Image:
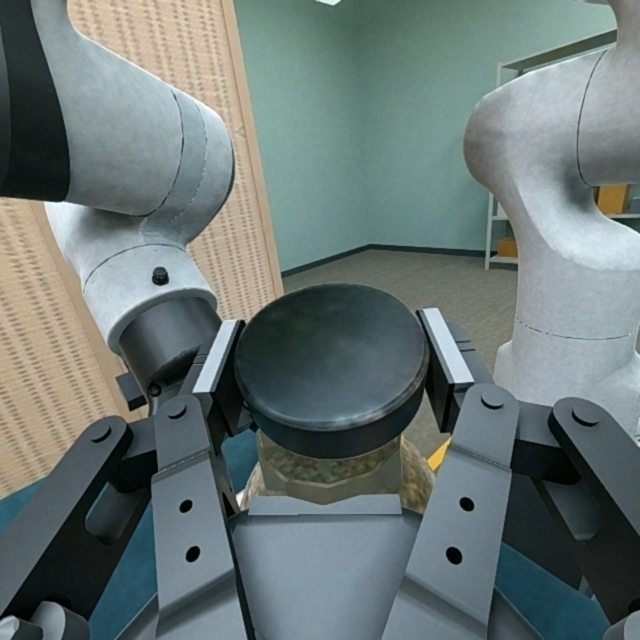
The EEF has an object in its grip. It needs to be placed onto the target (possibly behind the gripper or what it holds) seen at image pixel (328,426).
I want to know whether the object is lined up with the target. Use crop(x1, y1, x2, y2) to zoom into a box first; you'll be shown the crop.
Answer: crop(220, 310, 500, 590)
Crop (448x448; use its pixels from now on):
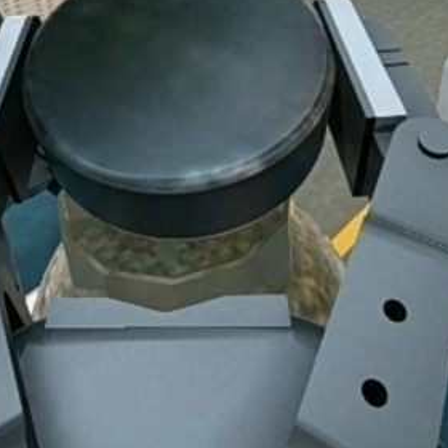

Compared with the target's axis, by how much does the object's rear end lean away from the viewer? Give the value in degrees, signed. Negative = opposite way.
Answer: -20

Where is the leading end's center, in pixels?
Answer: (181, 106)

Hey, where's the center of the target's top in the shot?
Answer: (172, 185)

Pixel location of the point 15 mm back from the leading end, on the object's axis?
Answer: (175, 63)

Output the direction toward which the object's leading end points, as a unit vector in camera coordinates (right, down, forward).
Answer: [0.11, 0.73, 0.67]

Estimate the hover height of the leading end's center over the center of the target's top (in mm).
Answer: 22 mm
